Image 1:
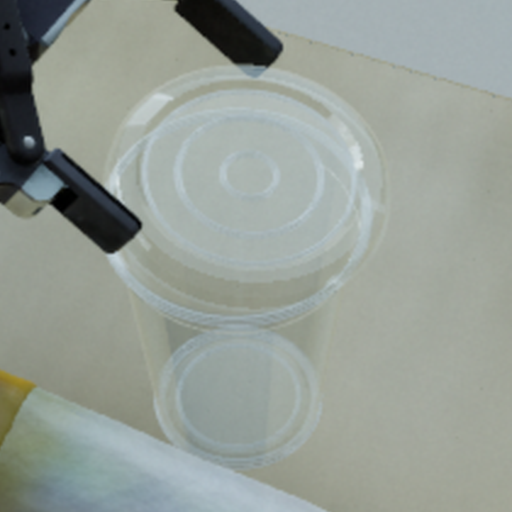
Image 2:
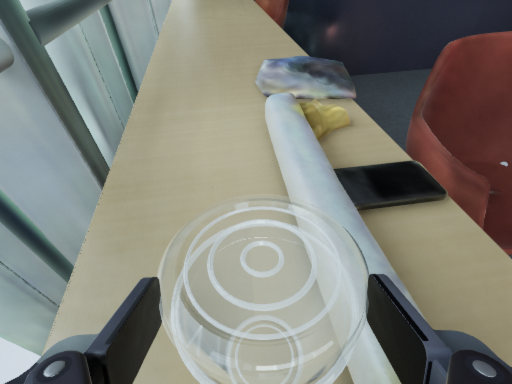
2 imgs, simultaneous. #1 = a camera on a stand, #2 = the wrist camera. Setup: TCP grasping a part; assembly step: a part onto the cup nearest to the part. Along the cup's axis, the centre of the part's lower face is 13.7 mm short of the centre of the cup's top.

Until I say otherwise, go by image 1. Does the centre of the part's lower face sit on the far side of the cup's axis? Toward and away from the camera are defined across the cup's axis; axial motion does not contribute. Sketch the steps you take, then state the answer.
Image 1: leading end at (247, 189), cup at (235, 210)
Image 2: leading end at (262, 268), cup at (264, 290)
Let g be the gap along the axis, d the offset away from image 1's camera, and s the offset to the right in image 1
s ≈ 4.2 mm
In image 1 it looks 6.9 mm out along the axis: 0.61 g + 0.79 d = 6.9
In image 2 it looks 9.9 mm out along the axis: 0.43 g - 0.5 d + 0.76 s = 9.9
Solving: g = 13.6 mm, d = -1.7 mm
Answer: no
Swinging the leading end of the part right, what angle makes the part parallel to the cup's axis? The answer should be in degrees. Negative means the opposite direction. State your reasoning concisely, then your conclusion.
Leading end at (247, 189)
10 mm back along its center line: (250, 172)
If it were straight, that would be at (247, 170)
The difference has a component of 2.7 px right
At about 3.01 px/mm, that's 2.7 / 3.01 = 0.9 mm
Its back end leans asin(0.9 / 10) = 5° that way, so its leading end points left
Answer: 5
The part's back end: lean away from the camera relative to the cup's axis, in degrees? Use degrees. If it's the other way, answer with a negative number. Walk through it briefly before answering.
Leading end at (247, 189)
10 mm back along its center line: (250, 172)
If it were straight, that would be at (247, 170)
The difference has a component of 1.4 px towards the camera
At about 2.35 px/mm, that's 1.4 / 2.35 = 0.6 mm
Its back end leans asin(0.6 / 10) = 3° that way, so its leading end points away from the camera
Answer: -3
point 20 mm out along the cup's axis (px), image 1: (235, 173)
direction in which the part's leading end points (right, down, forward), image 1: [-0.11, 0.58, 0.80]
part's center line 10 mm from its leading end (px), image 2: (262, 255)
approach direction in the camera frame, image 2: [0.02, 0.72, 0.70]
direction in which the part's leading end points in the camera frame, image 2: [0.02, 0.79, 0.61]
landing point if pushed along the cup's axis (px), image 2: (262, 282)
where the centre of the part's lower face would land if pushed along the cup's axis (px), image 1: (247, 214)
